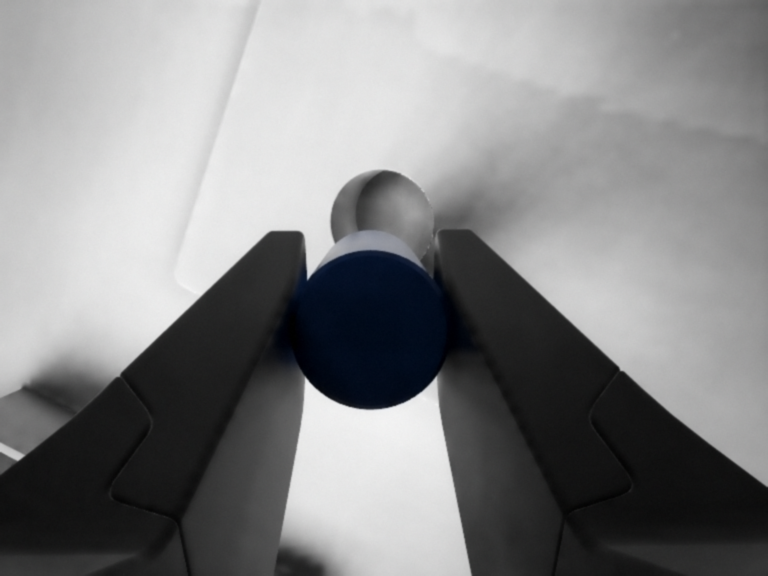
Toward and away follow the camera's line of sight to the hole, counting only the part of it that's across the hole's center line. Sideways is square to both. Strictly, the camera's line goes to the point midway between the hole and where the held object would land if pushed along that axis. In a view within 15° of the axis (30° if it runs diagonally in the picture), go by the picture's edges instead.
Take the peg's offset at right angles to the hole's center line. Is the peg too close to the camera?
No.

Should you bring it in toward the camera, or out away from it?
In toward the camera

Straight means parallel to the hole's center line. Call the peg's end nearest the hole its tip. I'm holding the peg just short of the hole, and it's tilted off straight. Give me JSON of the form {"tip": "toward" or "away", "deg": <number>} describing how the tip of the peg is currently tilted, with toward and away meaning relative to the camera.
{"tip": "away", "deg": 16}

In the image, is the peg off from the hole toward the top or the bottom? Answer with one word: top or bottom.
bottom

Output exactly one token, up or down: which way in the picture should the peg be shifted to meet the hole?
up
